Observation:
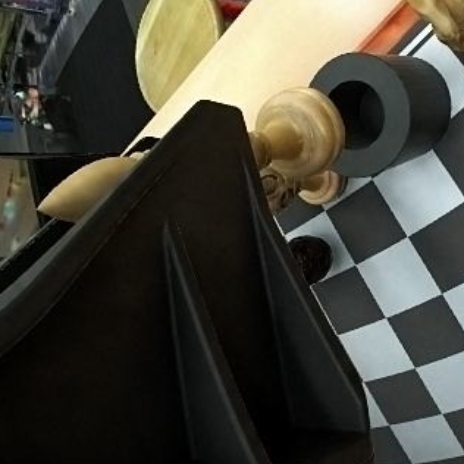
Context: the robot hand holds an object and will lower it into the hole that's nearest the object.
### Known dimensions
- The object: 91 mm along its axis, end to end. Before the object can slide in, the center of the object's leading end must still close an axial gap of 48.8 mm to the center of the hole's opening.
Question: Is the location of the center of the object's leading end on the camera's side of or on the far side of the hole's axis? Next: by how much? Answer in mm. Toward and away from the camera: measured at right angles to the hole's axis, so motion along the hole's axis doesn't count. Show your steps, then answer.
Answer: Leading end at [306, 130], hole at [352, 115]
Gap along the axis ≈ 48.8 mm
Pushed straight in, it lands at [376, 119]
Its miss has a component of 23.9 px towards the camera
Scale that way ≈ 2.01 px/mm
Offset = 23.9 / 2.01 = 11.9 mm
Answer: camera's side, 11.9 mm
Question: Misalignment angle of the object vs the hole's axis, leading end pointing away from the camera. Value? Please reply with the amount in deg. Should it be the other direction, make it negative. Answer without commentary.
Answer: 3
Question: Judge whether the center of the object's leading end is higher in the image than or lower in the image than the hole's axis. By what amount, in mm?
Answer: lower, 3.1 mm
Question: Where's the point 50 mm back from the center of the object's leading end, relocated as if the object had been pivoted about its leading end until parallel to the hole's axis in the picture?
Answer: [180, 142]
